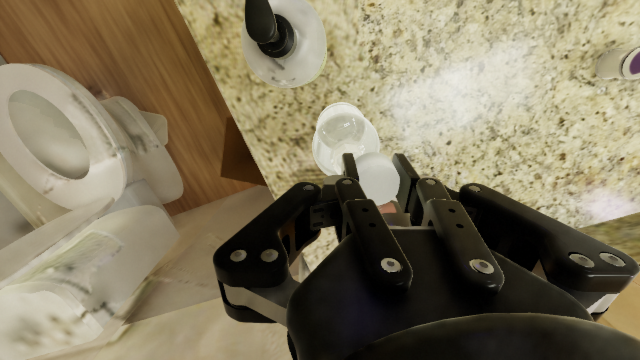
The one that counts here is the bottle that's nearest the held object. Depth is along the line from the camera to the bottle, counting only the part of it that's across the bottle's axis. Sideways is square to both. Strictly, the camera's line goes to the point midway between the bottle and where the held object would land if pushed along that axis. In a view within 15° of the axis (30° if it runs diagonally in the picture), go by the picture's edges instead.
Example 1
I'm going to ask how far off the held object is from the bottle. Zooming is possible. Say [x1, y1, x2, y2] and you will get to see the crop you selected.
[300, 130, 430, 260]
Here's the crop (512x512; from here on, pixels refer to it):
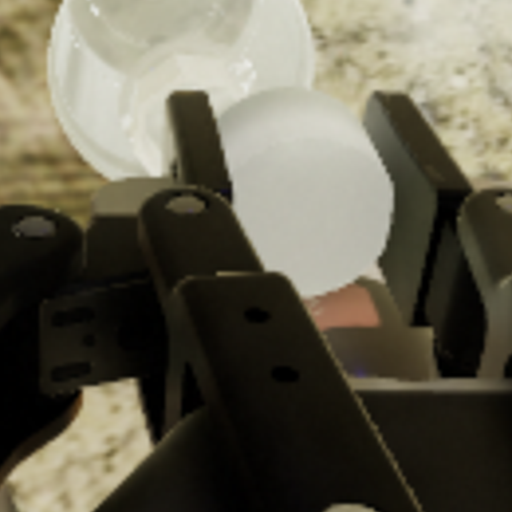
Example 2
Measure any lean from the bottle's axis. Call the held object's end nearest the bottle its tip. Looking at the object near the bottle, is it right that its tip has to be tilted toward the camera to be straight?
No
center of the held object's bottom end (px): (281, 167)
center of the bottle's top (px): (196, 136)
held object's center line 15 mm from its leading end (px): (298, 211)
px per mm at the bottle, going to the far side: 5.2
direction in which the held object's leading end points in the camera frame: [0.00, -0.48, 0.88]
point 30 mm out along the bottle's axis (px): (210, 196)
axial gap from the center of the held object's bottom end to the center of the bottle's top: 18.9 mm
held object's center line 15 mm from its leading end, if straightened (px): (296, 201)
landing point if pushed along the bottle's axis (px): (265, 131)
